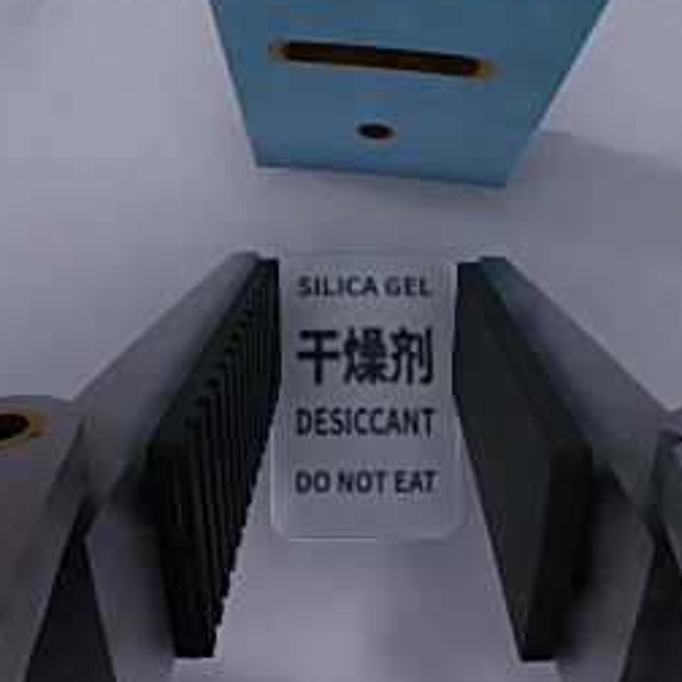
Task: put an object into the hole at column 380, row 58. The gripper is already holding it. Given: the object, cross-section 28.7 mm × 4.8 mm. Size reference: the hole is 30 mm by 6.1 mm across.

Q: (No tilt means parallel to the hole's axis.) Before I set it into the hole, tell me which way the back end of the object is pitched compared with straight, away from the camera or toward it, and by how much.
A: Toward the camera by 4.2°
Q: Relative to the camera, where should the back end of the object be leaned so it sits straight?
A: Away from the camera
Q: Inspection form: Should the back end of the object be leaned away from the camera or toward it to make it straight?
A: The back end should be leaned 4.2° away from the camera.
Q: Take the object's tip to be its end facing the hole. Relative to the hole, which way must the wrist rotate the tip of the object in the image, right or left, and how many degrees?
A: Right, 5.1 degrees
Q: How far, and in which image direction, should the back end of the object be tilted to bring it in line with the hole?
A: 5.1° to the left
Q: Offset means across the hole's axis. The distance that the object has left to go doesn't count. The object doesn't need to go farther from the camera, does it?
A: No, it doesn't.
